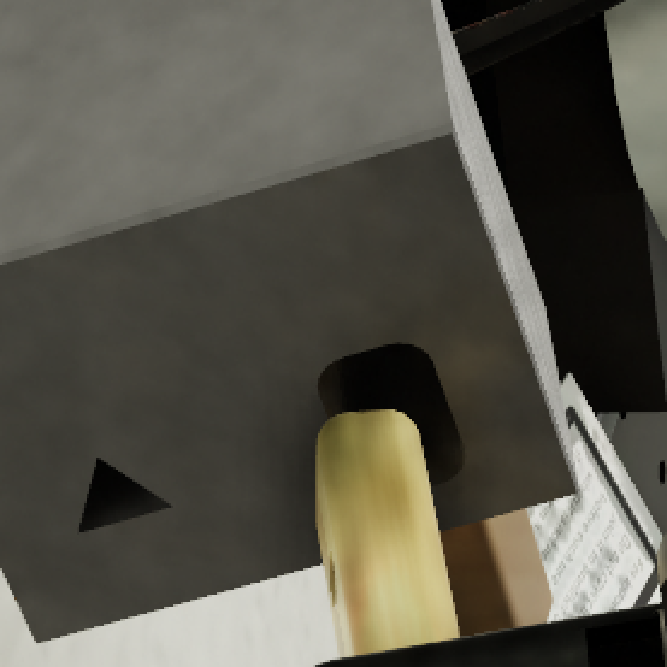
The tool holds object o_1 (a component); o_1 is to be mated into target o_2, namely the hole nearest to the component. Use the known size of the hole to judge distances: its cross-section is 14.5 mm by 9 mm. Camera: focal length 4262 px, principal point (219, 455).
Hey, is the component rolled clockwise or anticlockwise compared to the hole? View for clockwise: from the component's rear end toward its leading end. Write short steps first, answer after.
Across its leading end, its midline runs from (315, 462) to (411, 455)
Matched to the hole, that would run from (317, 472) to (409, 445)
So it's rolled about 17° clockwise
Final answer: Clockwise
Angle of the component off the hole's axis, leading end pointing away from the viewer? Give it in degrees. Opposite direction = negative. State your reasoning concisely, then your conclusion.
If it were straight, the component would be seen about 40° from end-on
It's seen about 43° from end-on
Its rear end leans 43 - 40 = 3° away from the viewer, so its leading end points toward the viewer
Final answer: -3
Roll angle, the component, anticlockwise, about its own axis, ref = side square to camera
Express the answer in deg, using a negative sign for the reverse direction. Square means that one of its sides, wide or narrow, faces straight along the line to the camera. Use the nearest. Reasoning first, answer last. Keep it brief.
Across its leading end, its midline runs from (315, 462) to (411, 455)
Square to the camera, that would run from (316, 467) to (411, 450)
So it's rolled about 8° clockwise
Final answer: -8
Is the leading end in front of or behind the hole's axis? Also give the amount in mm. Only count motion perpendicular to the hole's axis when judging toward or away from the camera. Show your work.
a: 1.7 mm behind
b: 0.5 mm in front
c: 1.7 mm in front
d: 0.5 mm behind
Leading end at (363, 458), hole at (392, 421)
Gap along the axis ≈ 1.9 mm
Pushed straight in, it lands at (361, 443)
Its miss has a component of 17.2 px away from the viewer
Scale that way ≈ 10.12 px/mm
Offset = 17.2 / 10.12 = 1.7 mm
Final answer: a
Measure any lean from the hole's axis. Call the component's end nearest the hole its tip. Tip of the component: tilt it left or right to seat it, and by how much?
Right by 2°
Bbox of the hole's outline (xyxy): [318, 343, 464, 497]
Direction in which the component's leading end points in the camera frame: [-0.10, -0.67, 0.74]
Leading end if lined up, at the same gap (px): (394, 437)
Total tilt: 4°
